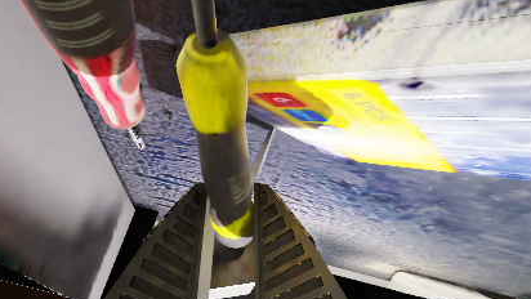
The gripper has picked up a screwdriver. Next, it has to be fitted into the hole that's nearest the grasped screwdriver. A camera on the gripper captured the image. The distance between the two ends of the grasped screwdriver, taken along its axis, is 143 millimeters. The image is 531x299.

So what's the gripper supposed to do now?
Swing the screwdriver's tail end 5° right, pivoting on its leading end. Shift the screwdriver 3.6 mm left and 2.4 mm down in the image. Then guide it straight in.
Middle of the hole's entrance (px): [223, 239]
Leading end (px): [234, 229]
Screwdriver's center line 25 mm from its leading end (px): [231, 205]
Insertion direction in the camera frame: [-0.11, 0.49, 0.86]
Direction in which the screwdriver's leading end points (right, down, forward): [-0.02, 0.52, 0.86]
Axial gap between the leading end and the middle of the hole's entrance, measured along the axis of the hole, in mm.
Hard to tell when looking along the axis: roughly 0 to 11 mm. A look from the side would help.
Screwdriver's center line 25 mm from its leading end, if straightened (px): [238, 207]
